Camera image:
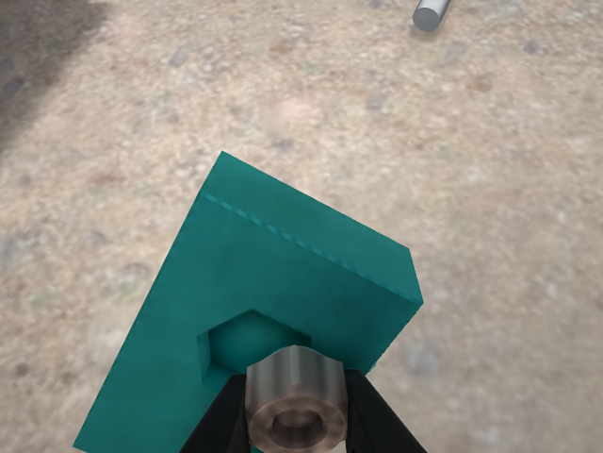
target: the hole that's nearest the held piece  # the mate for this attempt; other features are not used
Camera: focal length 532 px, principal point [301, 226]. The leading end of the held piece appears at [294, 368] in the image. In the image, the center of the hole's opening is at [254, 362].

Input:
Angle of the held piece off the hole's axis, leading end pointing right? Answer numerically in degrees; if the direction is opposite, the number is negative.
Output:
-6
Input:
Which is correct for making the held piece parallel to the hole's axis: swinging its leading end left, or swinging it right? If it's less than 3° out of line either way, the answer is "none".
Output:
Right
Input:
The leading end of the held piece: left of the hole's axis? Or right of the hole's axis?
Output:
Right
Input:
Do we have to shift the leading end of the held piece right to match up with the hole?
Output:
No
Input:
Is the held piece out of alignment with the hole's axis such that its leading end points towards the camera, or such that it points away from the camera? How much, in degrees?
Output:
Towards, 4°
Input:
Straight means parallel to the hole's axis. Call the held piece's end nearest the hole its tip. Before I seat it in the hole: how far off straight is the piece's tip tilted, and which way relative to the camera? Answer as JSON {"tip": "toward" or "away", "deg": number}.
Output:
{"tip": "toward", "deg": 4}
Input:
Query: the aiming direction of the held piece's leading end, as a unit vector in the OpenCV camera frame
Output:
[-0.04, -0.52, 0.86]
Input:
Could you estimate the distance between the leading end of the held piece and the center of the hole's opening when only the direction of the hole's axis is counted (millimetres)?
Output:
1 mm
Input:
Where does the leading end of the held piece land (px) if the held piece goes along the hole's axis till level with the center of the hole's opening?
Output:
[295, 365]
